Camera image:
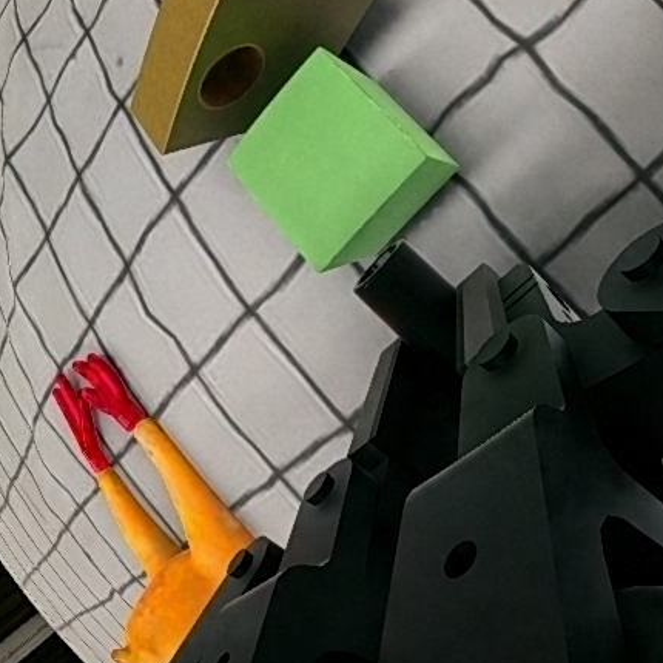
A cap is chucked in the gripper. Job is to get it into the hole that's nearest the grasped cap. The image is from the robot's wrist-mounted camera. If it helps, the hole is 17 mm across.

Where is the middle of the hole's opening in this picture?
[232, 77]
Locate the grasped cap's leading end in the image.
[377, 264]
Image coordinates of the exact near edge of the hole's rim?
[218, 60]
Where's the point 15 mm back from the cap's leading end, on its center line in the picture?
[434, 318]
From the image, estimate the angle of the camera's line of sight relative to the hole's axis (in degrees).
54.4 degrees
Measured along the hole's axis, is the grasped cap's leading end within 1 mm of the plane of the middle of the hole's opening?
no
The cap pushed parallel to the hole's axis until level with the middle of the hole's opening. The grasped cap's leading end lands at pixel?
[211, 80]
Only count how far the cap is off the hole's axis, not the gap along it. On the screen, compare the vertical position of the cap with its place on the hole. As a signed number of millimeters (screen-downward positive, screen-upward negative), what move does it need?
-4 mm
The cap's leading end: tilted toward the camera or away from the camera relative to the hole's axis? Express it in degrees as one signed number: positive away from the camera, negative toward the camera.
-15.4
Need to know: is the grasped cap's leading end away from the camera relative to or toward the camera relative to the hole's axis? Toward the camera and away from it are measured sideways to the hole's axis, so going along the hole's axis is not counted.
toward
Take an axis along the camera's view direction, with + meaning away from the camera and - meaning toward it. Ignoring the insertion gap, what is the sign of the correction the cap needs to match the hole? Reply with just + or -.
+
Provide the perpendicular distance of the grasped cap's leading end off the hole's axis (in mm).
6 mm
